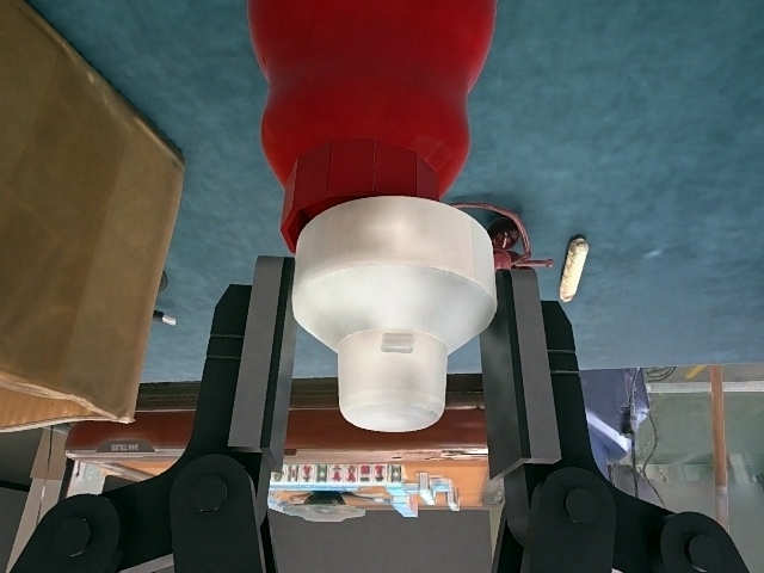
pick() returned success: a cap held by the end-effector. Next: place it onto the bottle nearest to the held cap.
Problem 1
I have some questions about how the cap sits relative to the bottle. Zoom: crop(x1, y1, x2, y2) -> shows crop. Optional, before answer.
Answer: crop(190, 70, 610, 490)
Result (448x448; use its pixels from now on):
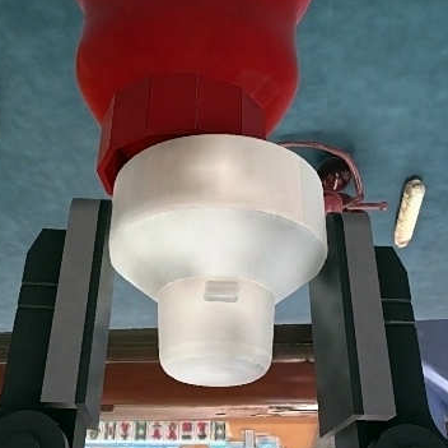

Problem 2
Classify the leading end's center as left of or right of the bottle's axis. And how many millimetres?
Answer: right, 7.3 mm

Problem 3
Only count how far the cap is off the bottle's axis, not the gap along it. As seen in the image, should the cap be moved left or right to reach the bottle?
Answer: Left

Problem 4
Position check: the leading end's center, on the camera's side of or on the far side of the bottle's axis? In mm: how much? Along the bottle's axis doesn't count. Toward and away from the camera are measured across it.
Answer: camera's side, 2.6 mm

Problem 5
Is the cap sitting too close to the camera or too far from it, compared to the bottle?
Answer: Too close

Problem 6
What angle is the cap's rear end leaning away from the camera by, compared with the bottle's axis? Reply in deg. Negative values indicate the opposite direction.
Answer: -1

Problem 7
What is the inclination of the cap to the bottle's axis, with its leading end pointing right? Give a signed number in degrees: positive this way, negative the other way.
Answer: 0
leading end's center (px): (217, 196)
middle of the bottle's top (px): (182, 179)
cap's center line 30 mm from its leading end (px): (215, 340)
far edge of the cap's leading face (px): (214, 243)
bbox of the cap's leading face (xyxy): [114, 132, 321, 243]
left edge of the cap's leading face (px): (114, 192)
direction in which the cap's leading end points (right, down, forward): [0.02, -0.88, 0.47]
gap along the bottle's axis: 5.2 mm
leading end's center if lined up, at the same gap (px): (181, 201)
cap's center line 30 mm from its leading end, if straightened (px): (215, 341)
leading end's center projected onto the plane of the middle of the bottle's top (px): (218, 174)
